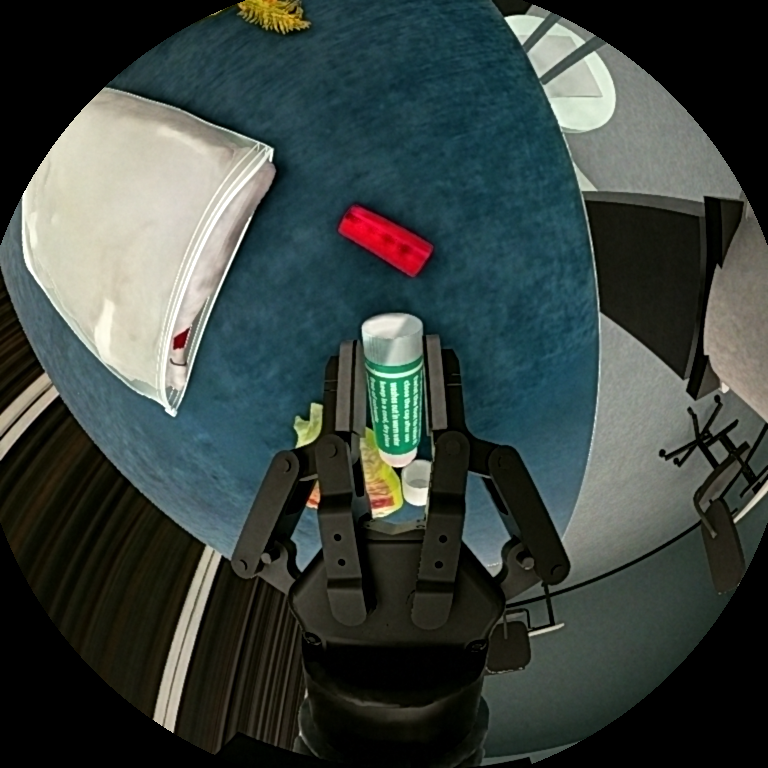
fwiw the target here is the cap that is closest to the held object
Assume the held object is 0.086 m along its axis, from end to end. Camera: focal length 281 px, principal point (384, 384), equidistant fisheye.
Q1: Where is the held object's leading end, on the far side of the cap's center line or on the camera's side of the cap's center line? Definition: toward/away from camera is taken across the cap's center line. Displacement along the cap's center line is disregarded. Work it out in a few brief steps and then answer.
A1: Leading end at (398, 455), cap at (420, 473)
Gap along the axis ≈ 29.9 mm
Pushed straight in, it lands at (399, 483)
Its miss has a component of 9.7 px towards the camera
Scale that way ≈ 1.13 px/mm
Offset = 9.7 / 1.13 = 8.6 mm
Final answer: camera's side
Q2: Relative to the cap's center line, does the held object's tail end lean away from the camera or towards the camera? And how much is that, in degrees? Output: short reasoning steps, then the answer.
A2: Leading end at (398, 455)
50 mm back along its center line: (395, 391)
If it were straight, that would be at (394, 388)
The difference has a component of 3.0 px towards the camera
At about 1.17 px/mm, that's 3.0 / 1.17 = 2.6 mm
Its tail end leans asin(2.6 / 50) = 3° that way, so its leading end points away from the camera
Final answer: towards, 3°
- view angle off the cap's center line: 38°
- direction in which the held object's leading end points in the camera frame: [0.06, 0.80, 0.60]
